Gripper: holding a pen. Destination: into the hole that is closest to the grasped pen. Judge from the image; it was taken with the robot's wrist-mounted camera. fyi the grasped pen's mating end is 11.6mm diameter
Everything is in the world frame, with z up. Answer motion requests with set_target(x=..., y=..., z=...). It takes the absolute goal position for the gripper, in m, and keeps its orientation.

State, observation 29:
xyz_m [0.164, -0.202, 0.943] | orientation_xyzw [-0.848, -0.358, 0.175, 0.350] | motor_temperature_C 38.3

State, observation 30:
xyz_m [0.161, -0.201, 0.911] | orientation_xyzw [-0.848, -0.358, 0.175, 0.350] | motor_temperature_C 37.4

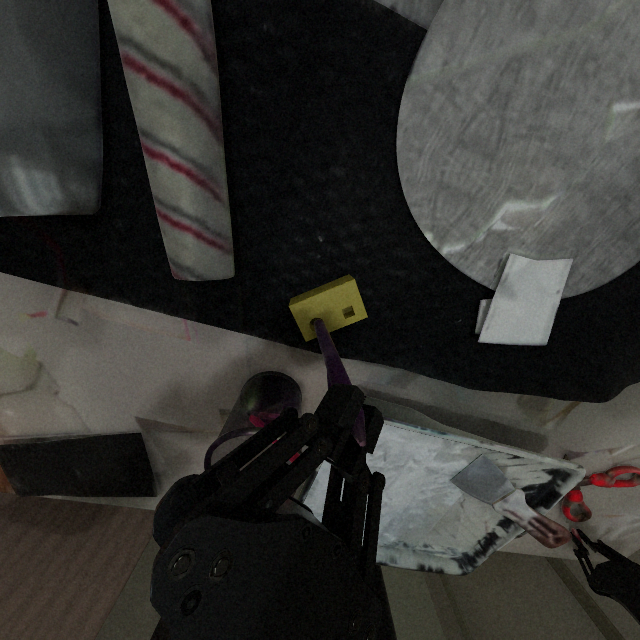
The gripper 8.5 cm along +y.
set_target(x=0.161, y=-0.116, z=0.911)
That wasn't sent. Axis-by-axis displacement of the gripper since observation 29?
[-0.003, 0.001, -0.032]
